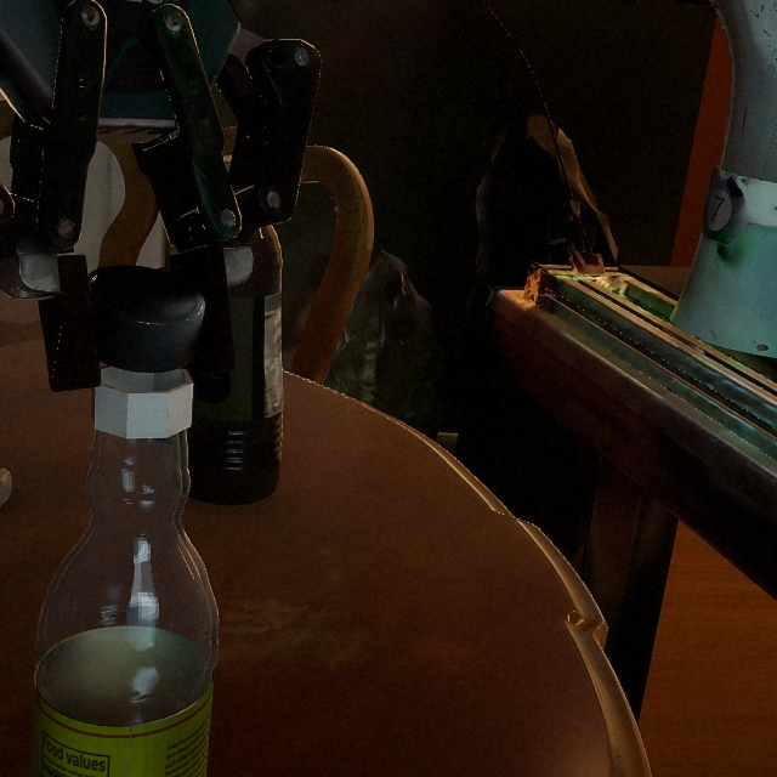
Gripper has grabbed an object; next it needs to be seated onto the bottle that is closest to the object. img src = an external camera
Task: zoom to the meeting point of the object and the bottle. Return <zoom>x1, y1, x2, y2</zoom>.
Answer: <zoom>30, 240, 250, 460</zoom>
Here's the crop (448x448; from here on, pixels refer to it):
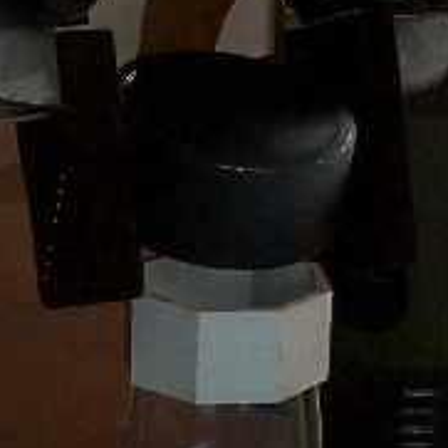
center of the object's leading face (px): (215, 209)
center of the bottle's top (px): (229, 277)
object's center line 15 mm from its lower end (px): (230, 119)
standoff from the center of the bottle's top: 7.6 mm
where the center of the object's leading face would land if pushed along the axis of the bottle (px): (213, 259)

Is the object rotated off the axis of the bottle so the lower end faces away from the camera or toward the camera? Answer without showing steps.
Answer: away

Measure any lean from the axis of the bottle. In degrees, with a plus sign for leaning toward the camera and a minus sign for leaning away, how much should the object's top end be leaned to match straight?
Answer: -12°

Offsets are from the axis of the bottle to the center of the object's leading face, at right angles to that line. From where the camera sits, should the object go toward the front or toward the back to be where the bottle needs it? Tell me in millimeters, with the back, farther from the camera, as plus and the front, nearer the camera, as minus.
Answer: -7.8 mm

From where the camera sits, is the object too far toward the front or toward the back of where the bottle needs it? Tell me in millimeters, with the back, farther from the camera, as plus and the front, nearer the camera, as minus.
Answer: +7.8 mm

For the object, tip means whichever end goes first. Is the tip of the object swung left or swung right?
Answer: It's swung left.

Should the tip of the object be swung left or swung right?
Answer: It should be swung right.
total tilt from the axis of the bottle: 13 degrees
